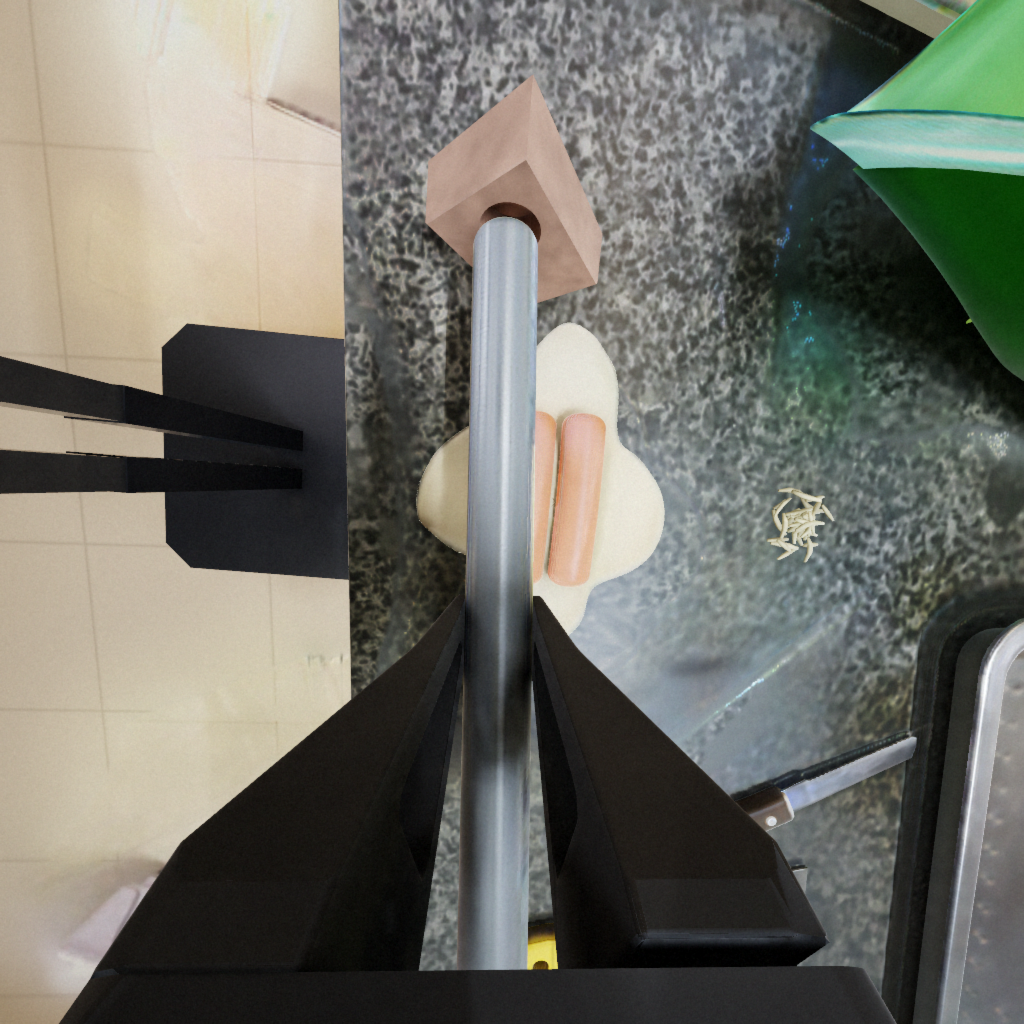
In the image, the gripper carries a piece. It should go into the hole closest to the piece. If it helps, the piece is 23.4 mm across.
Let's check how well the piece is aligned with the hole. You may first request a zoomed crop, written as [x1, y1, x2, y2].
[130, 0, 730, 600]
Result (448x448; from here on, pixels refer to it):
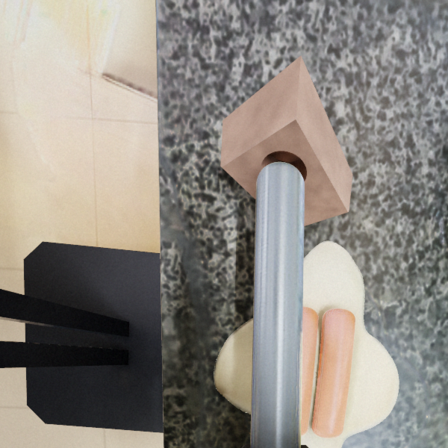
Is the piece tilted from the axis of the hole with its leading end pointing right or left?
Left
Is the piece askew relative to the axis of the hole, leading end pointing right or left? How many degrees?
Left, 3 degrees
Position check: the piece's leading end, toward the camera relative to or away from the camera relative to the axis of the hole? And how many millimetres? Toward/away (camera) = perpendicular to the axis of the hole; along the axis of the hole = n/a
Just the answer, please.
Toward, 15 mm
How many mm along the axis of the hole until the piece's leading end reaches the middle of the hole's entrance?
18 mm
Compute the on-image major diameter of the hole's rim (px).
47 px
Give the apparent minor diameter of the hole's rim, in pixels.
39 px
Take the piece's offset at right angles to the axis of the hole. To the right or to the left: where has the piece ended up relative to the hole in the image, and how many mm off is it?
To the left, 1 mm
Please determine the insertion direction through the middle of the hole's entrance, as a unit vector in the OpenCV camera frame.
[0.08, -0.99, -0.09]
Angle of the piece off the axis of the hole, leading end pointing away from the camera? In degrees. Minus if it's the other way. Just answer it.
+8
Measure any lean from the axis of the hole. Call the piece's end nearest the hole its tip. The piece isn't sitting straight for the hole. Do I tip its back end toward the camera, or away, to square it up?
Away
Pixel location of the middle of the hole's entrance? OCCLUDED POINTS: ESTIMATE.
(283, 172)
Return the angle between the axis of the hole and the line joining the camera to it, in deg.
52 degrees
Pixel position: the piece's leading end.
(280, 185)
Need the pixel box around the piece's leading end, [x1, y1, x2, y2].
[256, 160, 304, 205]
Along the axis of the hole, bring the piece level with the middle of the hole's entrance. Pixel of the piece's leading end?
(283, 145)
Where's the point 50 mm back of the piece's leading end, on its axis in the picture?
(278, 287)
